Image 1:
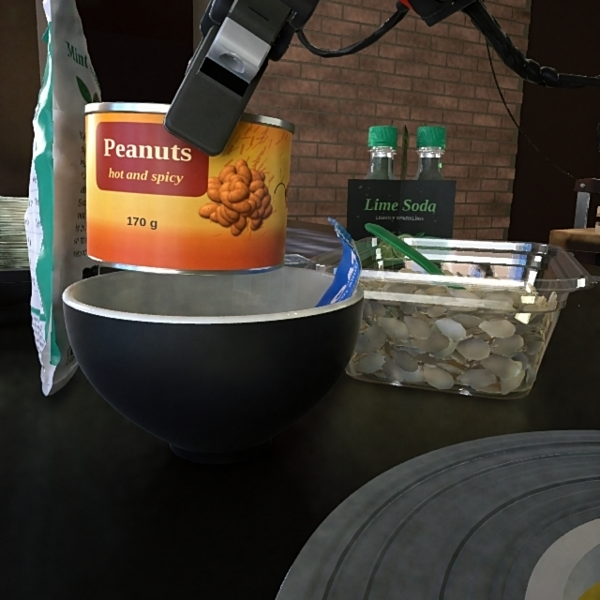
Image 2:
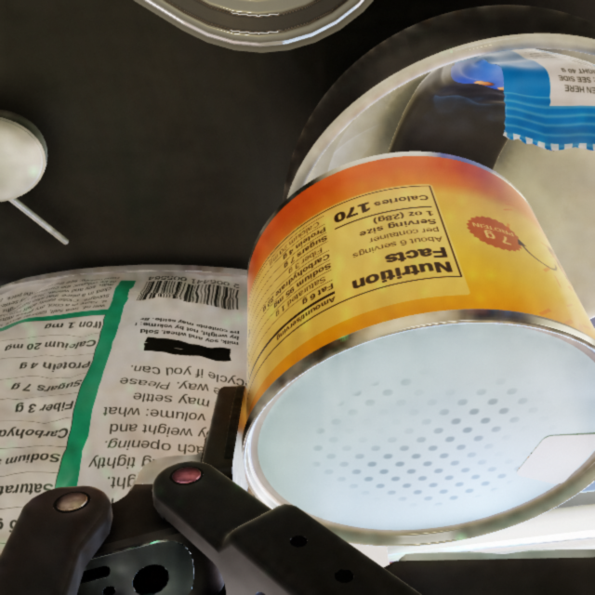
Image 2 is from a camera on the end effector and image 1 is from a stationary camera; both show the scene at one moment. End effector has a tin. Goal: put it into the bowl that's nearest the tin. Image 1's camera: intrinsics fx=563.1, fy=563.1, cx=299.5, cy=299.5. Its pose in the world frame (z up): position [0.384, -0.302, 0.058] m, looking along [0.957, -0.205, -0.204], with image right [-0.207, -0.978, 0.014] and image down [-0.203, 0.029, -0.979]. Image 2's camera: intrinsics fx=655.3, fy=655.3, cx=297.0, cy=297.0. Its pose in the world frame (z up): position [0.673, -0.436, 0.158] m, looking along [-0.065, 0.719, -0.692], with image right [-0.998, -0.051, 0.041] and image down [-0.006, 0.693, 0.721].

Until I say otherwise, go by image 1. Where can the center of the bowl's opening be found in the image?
[218, 284]
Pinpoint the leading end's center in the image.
[188, 259]
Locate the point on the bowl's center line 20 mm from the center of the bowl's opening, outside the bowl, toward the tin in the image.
[218, 234]
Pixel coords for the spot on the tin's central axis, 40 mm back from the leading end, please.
[191, 166]
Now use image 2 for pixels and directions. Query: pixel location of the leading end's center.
[393, 278]
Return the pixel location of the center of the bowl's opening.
[485, 235]
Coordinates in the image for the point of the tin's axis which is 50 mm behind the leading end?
[426, 421]
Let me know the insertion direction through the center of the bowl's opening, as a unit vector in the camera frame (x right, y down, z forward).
[-0.04, -0.72, 0.69]
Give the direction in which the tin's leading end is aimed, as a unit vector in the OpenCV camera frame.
[-0.05, -0.68, 0.73]
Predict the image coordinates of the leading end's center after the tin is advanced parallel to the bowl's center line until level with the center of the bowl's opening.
[389, 263]
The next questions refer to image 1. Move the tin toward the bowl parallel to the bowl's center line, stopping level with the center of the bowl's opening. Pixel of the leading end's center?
[189, 274]
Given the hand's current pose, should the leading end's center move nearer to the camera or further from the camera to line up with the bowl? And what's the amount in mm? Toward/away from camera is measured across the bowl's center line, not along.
Nearer, 25.3 mm
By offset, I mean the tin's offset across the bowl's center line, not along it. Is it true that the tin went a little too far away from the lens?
Yes
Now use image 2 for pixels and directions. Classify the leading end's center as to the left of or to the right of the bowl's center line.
Left
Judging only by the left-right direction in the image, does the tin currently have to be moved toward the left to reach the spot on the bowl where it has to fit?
No
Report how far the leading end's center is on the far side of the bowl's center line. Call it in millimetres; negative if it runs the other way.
0.3
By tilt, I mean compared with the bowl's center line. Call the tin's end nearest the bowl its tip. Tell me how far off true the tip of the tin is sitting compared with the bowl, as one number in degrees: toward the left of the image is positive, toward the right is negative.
2°
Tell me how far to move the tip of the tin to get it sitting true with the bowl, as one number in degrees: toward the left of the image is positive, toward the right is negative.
-2°
